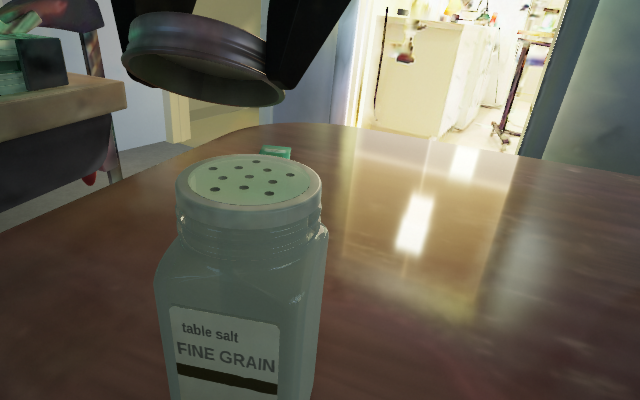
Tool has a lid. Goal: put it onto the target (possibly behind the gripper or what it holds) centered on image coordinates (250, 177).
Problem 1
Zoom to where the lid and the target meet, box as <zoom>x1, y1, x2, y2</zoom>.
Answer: <zoom>30, 10, 360, 340</zoom>
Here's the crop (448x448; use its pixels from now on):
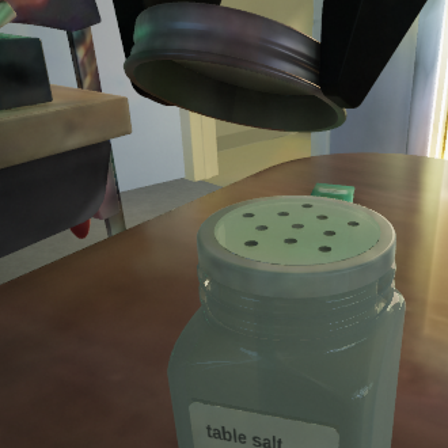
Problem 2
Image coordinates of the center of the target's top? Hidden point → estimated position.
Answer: [298, 226]
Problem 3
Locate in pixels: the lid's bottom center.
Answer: [241, 103]
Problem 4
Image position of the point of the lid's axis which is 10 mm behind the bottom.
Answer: [248, 56]
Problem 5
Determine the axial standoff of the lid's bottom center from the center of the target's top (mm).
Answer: 20.1 mm
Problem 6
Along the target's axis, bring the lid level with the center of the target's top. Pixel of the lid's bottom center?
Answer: [245, 193]
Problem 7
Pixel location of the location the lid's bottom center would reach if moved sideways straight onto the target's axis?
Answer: [298, 126]
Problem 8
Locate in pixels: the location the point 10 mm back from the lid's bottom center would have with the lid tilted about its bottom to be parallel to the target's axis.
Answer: [238, 52]
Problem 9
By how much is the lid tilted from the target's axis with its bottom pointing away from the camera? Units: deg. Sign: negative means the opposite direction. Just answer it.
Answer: -26.0
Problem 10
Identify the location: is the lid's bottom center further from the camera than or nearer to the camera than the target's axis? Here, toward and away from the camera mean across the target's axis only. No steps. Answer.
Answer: Further
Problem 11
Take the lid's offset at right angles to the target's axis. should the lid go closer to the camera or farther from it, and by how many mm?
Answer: closer to the camera, 19.9 mm
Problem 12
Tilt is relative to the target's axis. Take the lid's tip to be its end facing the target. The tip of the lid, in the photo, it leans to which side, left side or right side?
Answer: left
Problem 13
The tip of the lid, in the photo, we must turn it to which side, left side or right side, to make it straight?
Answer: right
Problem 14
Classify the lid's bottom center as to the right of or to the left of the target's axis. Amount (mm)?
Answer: Left, 10.9 mm
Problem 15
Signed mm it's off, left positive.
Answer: 10.9 mm
